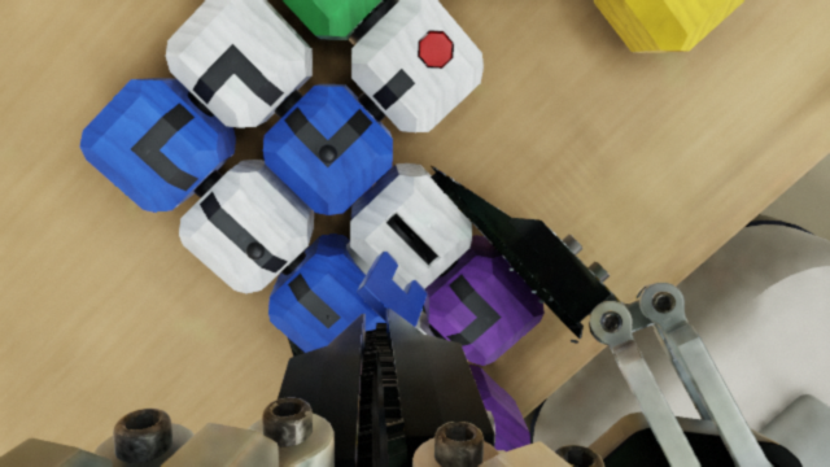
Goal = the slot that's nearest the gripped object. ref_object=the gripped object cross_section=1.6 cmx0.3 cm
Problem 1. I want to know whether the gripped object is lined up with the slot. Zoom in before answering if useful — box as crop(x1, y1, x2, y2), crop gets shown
crop(310, 170, 470, 330)
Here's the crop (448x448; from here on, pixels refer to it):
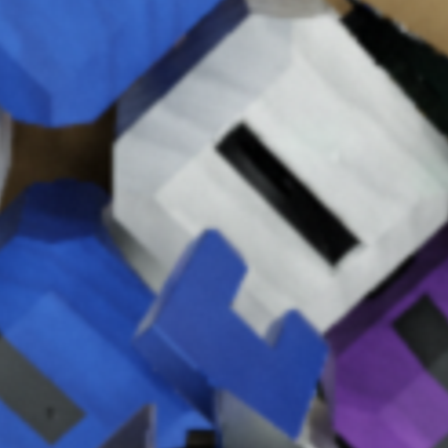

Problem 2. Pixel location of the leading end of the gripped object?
(264, 283)

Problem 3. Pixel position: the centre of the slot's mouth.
(288, 197)

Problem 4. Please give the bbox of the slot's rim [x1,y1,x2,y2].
[213, 122, 361, 269]

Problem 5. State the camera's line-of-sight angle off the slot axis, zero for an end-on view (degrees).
17 degrees

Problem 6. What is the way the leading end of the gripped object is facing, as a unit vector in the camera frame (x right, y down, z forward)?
[0.18, -0.37, 0.91]

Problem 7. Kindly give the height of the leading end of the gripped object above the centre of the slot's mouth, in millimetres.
8.1 mm

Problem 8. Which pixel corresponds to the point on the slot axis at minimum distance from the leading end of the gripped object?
(295, 222)

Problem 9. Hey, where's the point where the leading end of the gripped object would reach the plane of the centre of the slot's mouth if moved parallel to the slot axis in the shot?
(259, 256)

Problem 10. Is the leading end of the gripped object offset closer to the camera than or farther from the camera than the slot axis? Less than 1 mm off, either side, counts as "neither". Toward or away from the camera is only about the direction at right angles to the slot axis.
farther

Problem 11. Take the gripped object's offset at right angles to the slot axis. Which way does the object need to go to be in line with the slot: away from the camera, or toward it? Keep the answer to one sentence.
It needs to go toward the camera.

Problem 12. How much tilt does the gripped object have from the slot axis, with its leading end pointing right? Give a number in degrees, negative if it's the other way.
16

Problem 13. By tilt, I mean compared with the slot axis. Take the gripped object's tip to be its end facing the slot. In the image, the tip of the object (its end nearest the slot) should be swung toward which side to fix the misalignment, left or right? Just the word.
left

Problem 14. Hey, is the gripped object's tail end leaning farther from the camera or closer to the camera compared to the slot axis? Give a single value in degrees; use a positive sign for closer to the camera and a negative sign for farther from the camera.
-3

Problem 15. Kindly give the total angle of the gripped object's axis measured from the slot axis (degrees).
16 degrees
